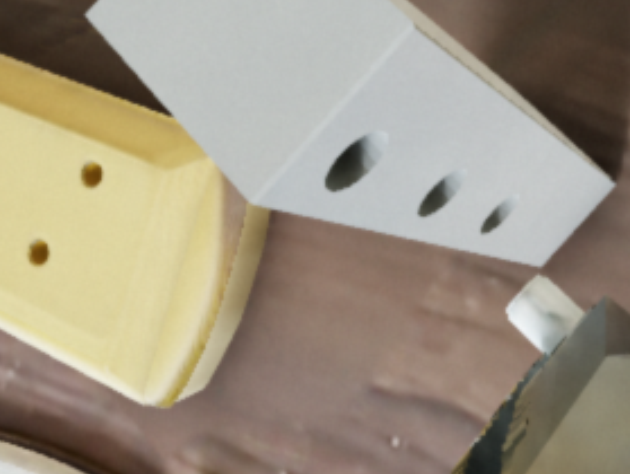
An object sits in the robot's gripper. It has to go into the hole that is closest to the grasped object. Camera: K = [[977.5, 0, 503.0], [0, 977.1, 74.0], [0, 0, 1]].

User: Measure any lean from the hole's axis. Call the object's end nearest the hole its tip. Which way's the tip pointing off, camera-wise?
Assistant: Toward the camera.

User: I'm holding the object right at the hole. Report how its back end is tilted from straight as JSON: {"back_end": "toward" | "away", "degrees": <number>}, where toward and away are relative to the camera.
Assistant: {"back_end": "away", "degrees": 5}

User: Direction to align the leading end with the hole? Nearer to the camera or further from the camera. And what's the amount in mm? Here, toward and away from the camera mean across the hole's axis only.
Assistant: 9.7 mm further

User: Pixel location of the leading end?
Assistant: (522, 293)

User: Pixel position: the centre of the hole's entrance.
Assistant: (442, 193)

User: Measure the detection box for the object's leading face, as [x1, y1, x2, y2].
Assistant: [503, 272, 541, 313]

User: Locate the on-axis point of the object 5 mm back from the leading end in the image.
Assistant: (552, 322)

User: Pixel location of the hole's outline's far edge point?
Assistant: (449, 200)

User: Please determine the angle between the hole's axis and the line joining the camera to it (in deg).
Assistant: 71

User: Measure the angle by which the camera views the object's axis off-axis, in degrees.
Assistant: 84

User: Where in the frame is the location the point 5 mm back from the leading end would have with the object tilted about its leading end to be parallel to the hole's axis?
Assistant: (551, 322)

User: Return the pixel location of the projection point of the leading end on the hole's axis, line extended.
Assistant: (542, 294)

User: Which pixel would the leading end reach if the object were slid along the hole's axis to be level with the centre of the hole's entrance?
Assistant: (416, 184)
